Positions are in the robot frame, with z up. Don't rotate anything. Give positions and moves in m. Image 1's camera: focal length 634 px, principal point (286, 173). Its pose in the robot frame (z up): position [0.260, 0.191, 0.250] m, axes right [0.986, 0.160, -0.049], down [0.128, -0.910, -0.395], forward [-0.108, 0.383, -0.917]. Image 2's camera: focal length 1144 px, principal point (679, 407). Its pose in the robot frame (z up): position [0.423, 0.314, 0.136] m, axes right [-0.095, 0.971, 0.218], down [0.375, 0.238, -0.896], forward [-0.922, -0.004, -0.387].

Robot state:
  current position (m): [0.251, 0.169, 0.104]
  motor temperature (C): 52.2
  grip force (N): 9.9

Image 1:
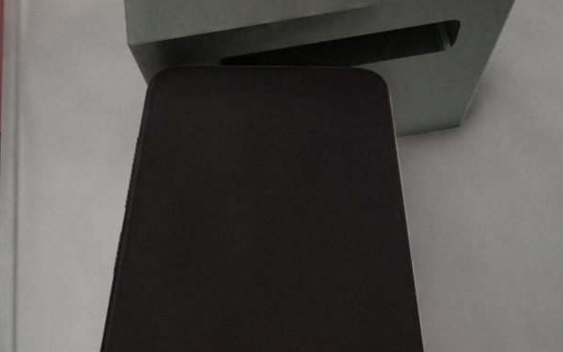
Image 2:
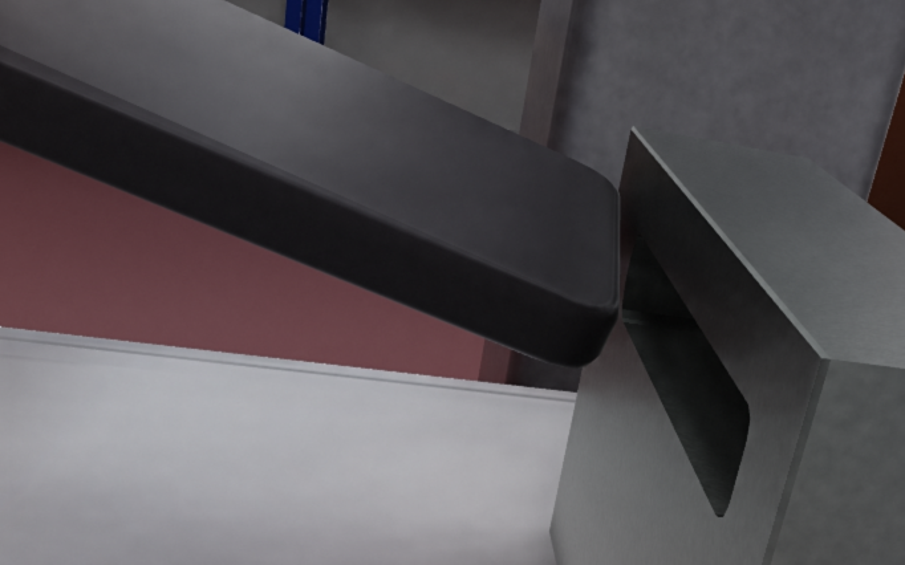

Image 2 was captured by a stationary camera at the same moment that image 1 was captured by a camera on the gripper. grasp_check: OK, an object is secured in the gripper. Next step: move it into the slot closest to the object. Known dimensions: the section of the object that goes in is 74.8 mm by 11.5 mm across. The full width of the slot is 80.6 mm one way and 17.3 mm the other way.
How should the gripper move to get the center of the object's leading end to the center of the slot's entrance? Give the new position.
[0.271, 0.183, 0.099]
